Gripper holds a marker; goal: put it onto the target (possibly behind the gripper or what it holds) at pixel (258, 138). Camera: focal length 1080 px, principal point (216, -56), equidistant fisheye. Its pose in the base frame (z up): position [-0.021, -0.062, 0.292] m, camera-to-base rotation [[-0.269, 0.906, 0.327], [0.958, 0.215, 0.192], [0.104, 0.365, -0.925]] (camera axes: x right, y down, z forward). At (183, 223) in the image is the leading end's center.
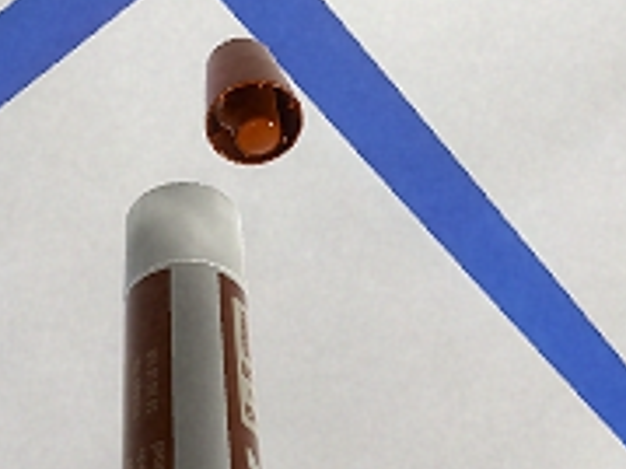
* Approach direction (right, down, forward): [-0.10, -0.36, 0.93]
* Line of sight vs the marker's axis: 45°
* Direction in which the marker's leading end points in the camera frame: [-0.04, -0.50, 0.87]
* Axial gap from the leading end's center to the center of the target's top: 35.8 mm
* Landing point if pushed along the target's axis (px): (168, 107)
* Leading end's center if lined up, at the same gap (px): (289, 254)

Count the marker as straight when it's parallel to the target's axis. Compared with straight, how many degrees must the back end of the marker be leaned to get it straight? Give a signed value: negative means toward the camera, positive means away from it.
-8°

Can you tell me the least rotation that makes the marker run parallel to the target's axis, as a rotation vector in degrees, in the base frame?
[-1, -9, 0]

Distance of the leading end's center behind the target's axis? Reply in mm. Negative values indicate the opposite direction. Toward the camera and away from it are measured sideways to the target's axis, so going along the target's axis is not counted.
-10.3

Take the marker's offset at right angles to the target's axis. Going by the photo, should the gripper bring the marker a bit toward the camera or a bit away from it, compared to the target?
A bit away from the camera, 10.3 mm.

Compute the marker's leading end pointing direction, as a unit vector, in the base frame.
[-0.15, 0.02, -0.99]

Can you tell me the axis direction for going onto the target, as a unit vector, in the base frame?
[0.00, 0.00, -1.00]

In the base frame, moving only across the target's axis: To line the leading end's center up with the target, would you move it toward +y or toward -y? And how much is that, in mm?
+y, 18.2 mm
